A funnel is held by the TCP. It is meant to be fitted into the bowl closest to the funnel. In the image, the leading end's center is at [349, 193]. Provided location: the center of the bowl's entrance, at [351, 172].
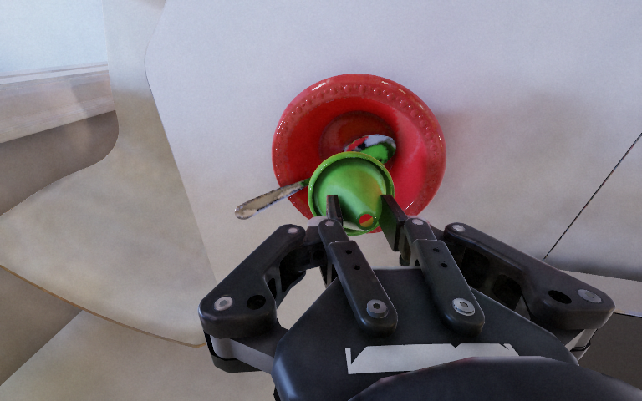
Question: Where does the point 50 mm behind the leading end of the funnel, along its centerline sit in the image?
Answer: [360, 211]
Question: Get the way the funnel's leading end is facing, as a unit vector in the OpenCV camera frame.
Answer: [-0.03, -0.26, 0.97]
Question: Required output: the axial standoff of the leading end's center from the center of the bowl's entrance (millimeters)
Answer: 17.6 mm
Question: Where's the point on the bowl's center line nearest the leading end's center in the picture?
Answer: [349, 182]
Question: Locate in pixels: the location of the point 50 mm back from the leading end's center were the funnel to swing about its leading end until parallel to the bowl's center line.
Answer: [341, 233]
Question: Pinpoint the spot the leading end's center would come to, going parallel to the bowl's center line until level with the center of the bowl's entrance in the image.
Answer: [352, 183]
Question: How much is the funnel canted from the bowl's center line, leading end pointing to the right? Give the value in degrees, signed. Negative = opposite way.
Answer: -10.5
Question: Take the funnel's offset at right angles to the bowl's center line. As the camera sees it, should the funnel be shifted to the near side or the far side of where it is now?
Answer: the near side
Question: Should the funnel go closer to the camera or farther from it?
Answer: Closer
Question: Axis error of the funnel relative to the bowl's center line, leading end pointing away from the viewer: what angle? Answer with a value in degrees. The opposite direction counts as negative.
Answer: +21.6
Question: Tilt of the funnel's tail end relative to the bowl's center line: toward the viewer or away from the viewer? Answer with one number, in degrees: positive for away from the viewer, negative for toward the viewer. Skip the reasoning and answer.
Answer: -21.6
